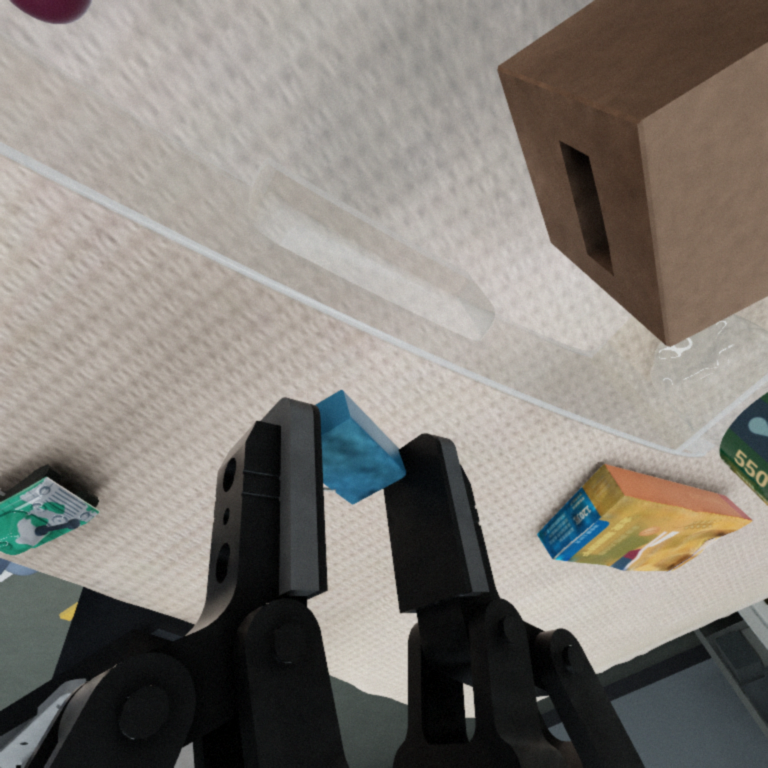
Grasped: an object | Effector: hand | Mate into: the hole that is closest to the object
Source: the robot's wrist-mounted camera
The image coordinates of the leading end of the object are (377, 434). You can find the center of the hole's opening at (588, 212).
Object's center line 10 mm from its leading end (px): (342, 454)
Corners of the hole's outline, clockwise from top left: (558, 139), (590, 156), (615, 277), (587, 254)
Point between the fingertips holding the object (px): (356, 459)
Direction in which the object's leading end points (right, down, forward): [0.85, -0.49, -0.17]
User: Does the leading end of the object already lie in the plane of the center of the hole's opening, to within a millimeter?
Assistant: No
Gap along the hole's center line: 65.7 mm
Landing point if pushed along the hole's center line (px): (642, 288)
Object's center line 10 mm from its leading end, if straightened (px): (342, 453)
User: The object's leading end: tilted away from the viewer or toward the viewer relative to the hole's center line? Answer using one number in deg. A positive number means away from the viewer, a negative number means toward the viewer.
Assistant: 1
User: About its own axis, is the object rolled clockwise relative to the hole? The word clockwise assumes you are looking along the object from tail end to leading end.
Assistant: Yes
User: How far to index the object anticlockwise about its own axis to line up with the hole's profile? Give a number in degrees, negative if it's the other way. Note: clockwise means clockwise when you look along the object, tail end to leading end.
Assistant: 4
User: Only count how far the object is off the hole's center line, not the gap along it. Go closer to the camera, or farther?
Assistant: Farther.
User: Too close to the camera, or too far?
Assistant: Too close.
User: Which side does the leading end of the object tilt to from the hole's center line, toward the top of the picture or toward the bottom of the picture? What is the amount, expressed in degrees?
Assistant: 0°
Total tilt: 1°
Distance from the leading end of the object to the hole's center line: 20.7 mm
